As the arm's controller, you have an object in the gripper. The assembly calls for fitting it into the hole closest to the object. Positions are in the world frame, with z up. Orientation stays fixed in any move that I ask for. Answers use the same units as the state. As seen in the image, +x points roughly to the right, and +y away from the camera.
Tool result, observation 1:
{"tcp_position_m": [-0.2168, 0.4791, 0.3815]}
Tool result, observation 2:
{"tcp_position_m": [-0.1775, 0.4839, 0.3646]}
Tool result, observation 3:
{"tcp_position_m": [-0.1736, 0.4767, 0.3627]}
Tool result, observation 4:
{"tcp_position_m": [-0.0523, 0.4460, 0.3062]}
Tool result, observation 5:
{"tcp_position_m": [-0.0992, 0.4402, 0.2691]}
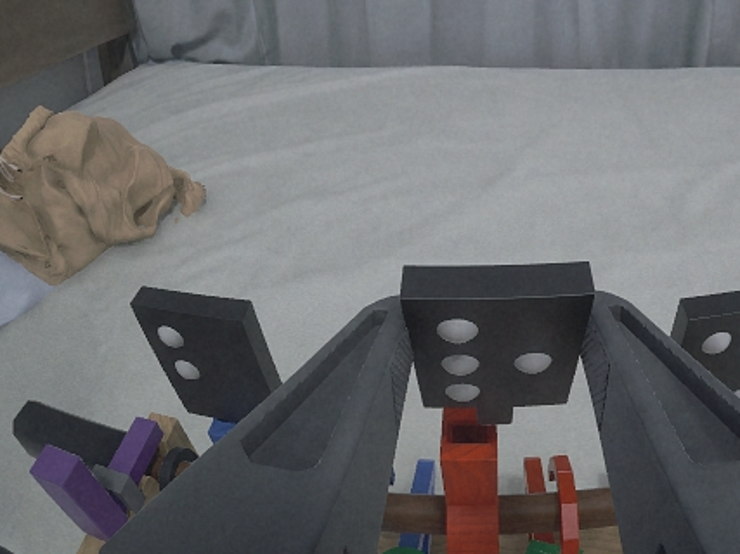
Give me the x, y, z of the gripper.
[-0.0992, 0.4402, 0.2691]
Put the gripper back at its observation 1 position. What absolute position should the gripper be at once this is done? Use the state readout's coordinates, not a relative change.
[-0.2168, 0.4791, 0.3815]
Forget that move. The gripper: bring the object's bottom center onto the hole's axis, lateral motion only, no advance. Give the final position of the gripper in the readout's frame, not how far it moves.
[-0.1055, 0.4442, 0.2691]
